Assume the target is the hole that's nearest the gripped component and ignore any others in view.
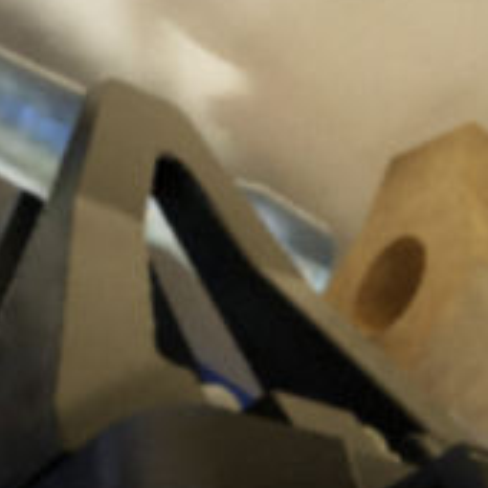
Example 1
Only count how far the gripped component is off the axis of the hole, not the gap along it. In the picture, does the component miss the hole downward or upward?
It misses downward in the picture.
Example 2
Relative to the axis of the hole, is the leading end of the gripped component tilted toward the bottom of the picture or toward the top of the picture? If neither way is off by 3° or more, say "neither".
neither
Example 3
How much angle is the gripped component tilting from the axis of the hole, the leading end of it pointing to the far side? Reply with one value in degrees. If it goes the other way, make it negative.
6
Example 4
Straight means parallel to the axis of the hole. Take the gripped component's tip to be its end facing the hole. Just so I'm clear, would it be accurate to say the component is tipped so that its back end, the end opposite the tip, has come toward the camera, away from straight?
Yes
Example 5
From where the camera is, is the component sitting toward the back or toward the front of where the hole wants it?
front
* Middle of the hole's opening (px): (388, 284)
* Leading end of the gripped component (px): (299, 273)
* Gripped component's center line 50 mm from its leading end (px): (28, 125)
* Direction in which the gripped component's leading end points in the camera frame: [0.79, 0.46, 0.41]
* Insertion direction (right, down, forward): [0.82, 0.48, 0.31]
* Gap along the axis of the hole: 20 mm
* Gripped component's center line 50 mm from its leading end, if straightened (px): (24, 118)
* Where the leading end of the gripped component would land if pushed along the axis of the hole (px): (394, 326)
